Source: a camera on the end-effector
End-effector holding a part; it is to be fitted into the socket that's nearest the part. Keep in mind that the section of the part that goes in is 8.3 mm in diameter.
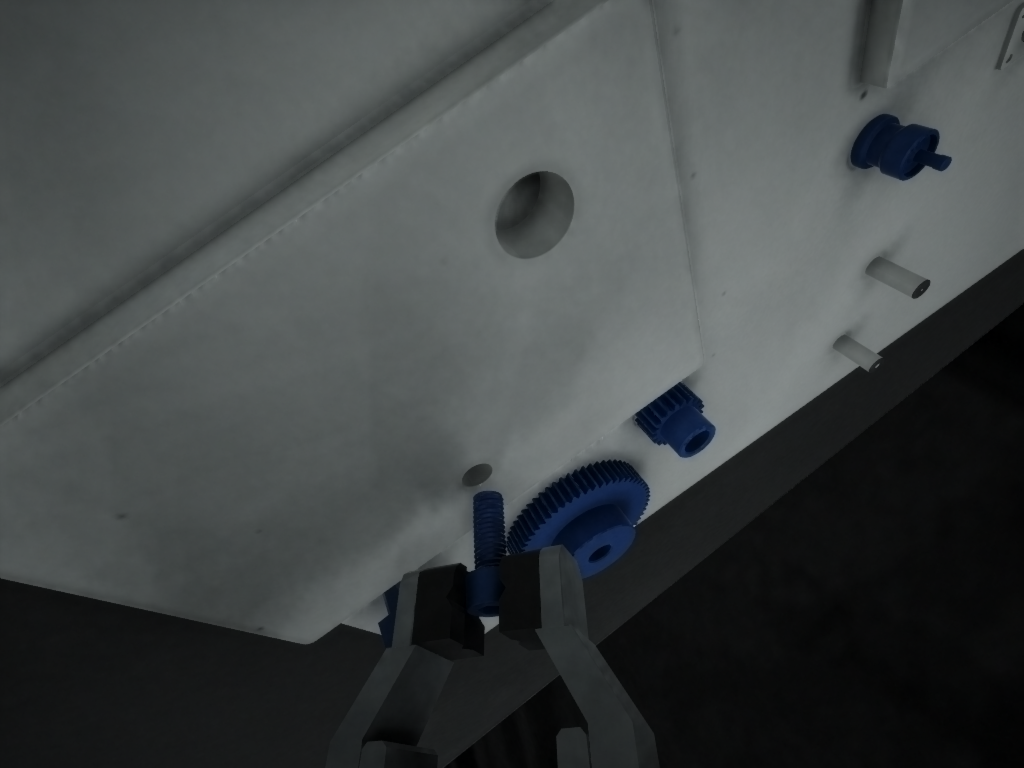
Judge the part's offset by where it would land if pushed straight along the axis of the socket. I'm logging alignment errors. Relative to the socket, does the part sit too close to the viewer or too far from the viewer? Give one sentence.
It sits too far from the viewer.
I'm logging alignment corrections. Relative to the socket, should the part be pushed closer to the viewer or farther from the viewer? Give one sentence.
It should be pushed closer to the viewer.
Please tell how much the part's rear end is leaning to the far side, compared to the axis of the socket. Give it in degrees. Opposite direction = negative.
3
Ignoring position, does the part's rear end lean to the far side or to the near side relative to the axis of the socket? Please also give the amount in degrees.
Far side, 3°
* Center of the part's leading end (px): (488, 497)
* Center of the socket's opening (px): (477, 475)
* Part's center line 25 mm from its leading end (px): (493, 593)
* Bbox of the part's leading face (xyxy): [473, 490, 503, 504]
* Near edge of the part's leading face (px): (484, 490)
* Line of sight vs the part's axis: 64°
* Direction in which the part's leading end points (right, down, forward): [-0.08, -0.78, 0.63]
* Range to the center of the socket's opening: 14.1 cm
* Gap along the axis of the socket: 7 mm
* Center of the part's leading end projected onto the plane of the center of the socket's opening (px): (478, 479)
